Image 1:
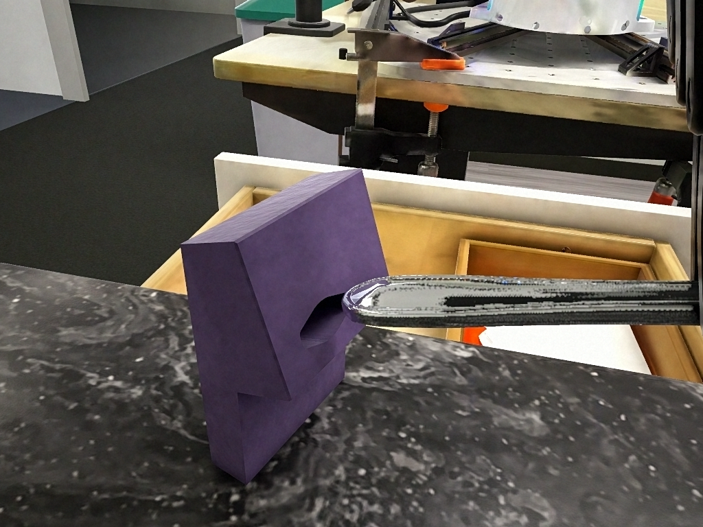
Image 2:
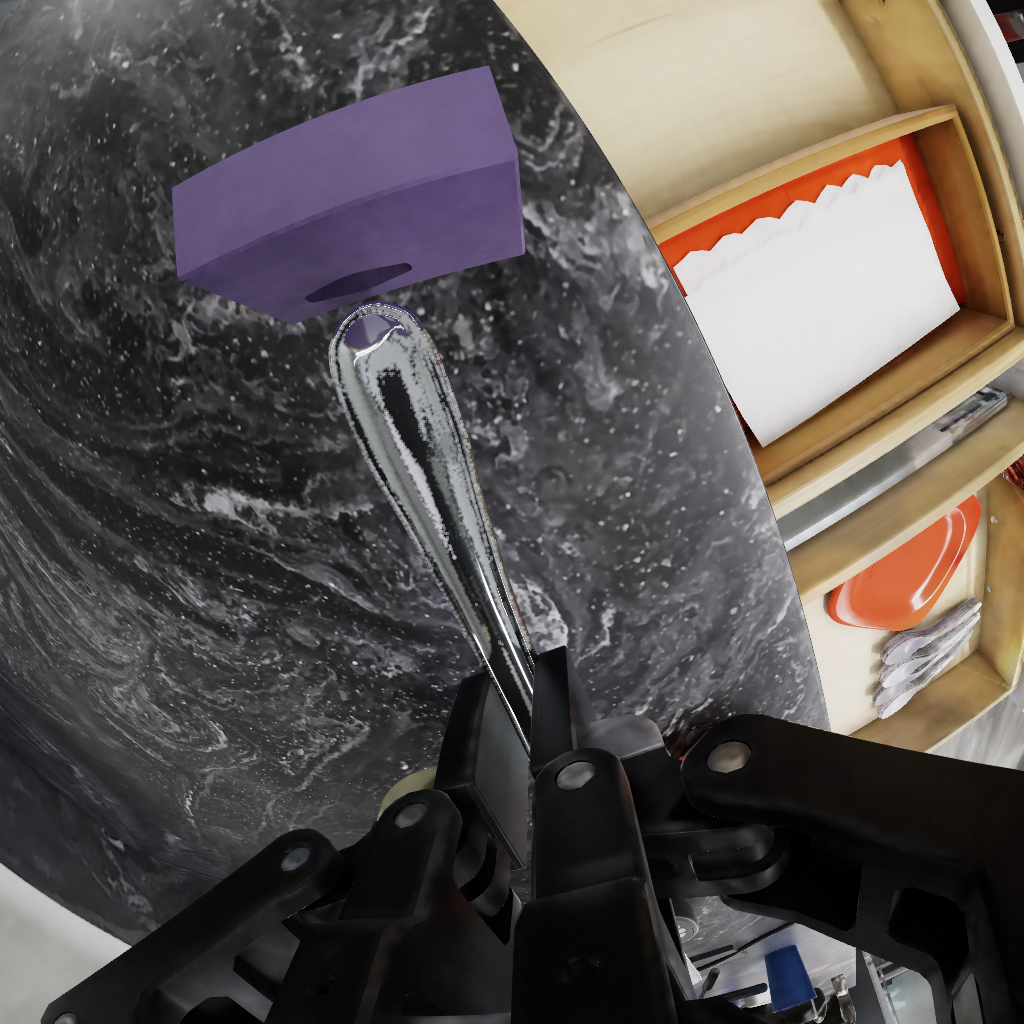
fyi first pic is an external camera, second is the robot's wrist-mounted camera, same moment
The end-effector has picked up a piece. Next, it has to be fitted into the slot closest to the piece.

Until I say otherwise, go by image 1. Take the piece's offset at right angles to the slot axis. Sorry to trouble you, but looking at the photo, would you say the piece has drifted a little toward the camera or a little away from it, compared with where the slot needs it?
toward
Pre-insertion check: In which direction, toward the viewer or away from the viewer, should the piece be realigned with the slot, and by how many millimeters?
Away from the viewer, 1.8 mm
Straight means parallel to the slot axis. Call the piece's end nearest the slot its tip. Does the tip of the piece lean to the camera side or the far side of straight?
It leans to the camera side, by 8°.
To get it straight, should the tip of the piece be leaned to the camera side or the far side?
Lean it 8° to the far side.
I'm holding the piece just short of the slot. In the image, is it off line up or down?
up
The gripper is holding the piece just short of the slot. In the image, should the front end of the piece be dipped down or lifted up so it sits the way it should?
up
